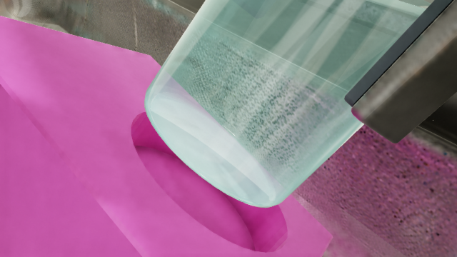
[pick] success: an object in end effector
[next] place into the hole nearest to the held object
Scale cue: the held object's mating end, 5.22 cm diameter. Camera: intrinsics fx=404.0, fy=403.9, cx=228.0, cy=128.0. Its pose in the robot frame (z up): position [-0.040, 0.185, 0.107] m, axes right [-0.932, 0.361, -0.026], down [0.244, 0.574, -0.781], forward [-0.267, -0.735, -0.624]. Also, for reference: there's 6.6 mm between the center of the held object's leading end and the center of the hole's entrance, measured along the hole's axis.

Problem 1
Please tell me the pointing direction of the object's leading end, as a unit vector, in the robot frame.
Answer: [0.69, 0.01, -0.73]

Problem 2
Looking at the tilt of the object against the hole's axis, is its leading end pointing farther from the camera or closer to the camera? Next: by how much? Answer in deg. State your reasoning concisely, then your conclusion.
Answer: If it were straight, the object would be seen about 71° from end-on
It's seen about 71° from end-on
Its tail end leans 71 - 71 = 0°
Answer: 0°

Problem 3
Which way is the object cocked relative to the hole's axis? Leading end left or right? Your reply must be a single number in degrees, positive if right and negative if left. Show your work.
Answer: Leading end at (212, 147)
50 mm back along its center line: (327, 10)
If it were straight, that would be at (327, 10)
The difference has a component of 0.4 px right
At about 3.78 px/mm, that's 0.4 / 3.78 = 0.1 mm
Its tail end leans asin(0.1 / 50) = 0° that way
Answer: 0

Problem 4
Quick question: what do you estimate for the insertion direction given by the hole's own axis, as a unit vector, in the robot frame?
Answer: [0.68, 0.00, -0.73]
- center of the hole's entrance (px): (214, 174)
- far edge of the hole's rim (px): (231, 150)
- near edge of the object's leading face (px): (189, 171)
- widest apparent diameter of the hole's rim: 196 px
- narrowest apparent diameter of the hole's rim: 76 px
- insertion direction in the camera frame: [-0.62, 0.74, 0.27]
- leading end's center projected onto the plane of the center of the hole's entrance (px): (199, 163)
